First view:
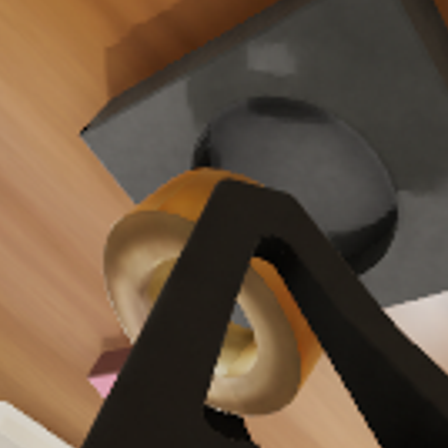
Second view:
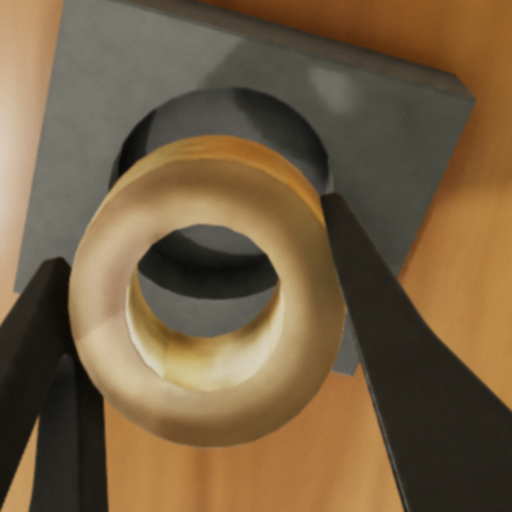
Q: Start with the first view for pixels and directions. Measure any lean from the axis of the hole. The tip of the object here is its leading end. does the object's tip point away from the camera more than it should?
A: yes

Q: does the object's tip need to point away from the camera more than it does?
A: no

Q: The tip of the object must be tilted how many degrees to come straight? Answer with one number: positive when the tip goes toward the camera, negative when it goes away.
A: +2°

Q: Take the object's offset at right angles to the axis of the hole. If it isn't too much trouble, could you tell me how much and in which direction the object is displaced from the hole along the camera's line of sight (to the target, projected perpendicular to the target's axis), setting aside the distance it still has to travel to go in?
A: 1 mm toward the camera

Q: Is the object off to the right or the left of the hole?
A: It's off to the left.

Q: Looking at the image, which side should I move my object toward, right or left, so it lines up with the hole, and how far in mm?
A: Right, 3 mm

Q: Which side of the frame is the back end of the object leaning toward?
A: Left

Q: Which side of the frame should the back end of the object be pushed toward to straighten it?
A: Right
